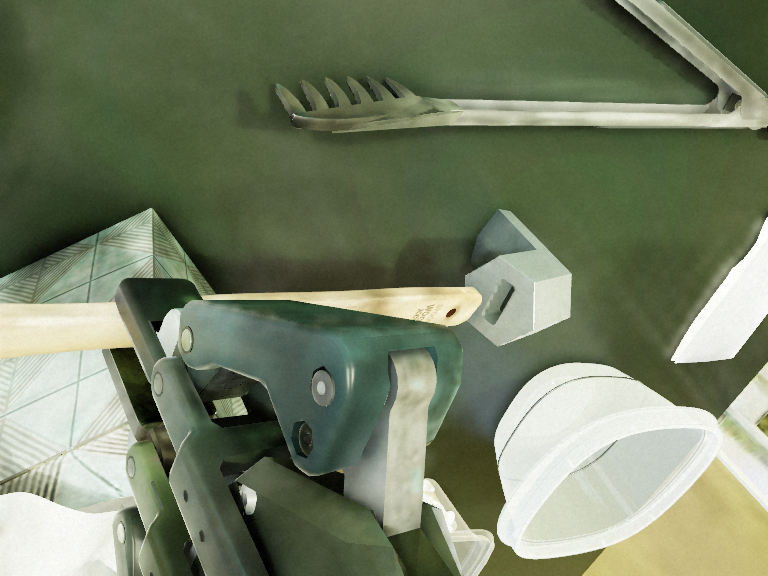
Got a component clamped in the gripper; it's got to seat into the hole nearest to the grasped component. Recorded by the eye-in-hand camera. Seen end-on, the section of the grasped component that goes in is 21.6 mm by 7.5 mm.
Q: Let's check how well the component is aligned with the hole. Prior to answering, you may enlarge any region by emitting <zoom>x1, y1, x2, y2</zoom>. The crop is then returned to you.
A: <zoom>350, 200, 550, 400</zoom>
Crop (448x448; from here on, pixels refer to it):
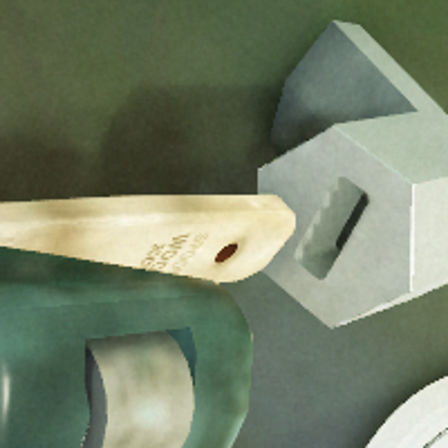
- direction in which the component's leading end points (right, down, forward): [0.69, -0.02, 0.72]
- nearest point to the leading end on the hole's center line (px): (325, 229)
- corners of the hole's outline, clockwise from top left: (338, 171), (372, 197), (322, 283), (291, 257)

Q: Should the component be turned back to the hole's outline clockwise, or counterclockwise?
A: counterclockwise

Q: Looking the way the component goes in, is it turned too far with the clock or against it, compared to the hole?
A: With it
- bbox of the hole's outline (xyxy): [291, 171, 372, 283]
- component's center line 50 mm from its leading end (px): (127, 246)
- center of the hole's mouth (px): (330, 228)

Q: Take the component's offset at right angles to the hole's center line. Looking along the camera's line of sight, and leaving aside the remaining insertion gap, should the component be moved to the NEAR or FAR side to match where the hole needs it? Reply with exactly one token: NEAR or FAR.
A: NEAR

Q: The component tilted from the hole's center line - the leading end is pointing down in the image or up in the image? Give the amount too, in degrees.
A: down, 6 deg
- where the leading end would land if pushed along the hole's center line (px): (279, 234)
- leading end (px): (274, 236)
